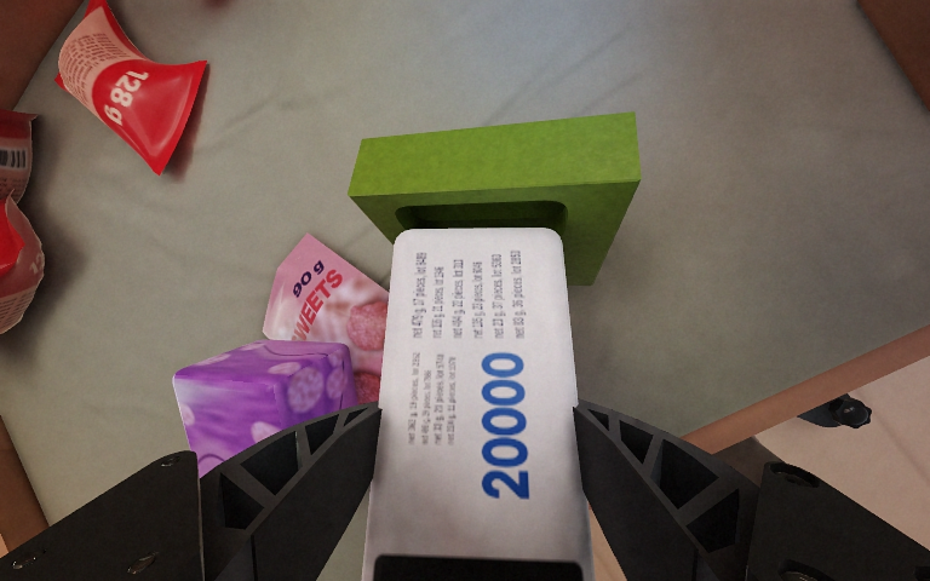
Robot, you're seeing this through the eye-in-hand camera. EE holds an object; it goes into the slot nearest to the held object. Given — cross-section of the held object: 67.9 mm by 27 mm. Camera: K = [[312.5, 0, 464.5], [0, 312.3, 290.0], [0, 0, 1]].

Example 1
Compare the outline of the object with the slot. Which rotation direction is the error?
Clockwise
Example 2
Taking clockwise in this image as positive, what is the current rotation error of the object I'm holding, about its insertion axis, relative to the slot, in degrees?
+10°
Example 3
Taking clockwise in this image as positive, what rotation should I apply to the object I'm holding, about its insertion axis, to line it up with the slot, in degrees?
-10°
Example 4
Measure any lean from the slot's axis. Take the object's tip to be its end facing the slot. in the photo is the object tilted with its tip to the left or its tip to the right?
left
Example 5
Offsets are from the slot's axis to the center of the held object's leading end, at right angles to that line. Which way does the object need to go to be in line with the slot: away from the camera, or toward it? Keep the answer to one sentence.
It needs to go toward the camera.
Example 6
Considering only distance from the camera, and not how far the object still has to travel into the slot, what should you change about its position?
Move it closer to the camera
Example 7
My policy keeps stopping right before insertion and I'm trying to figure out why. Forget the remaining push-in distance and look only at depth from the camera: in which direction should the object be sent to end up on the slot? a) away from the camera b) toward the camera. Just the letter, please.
b
